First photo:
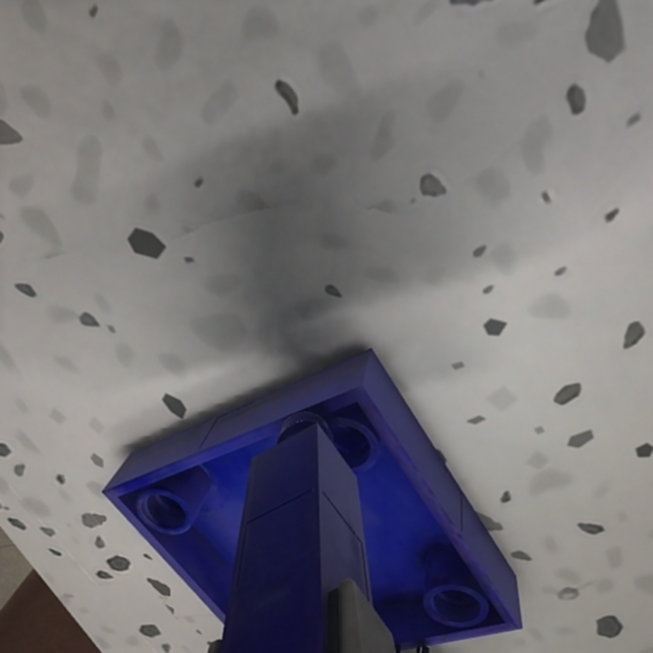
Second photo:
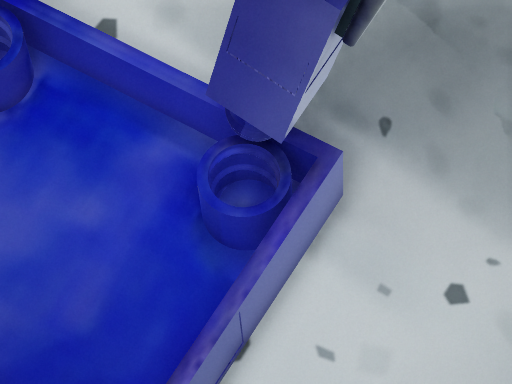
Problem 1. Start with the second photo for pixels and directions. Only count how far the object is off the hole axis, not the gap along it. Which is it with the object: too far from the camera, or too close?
Too far from the camera, 19 mm.
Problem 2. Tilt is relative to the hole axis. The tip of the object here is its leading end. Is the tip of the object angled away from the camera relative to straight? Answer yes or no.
yes
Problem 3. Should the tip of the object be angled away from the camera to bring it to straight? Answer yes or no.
no
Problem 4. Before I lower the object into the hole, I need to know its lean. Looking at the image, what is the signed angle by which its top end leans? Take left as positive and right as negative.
-10°
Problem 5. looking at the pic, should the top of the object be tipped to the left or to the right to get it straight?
left
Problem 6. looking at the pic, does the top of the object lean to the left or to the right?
right
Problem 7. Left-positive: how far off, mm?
-6 mm
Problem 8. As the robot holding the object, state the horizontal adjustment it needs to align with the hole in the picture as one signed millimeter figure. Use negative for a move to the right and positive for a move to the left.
+6 mm
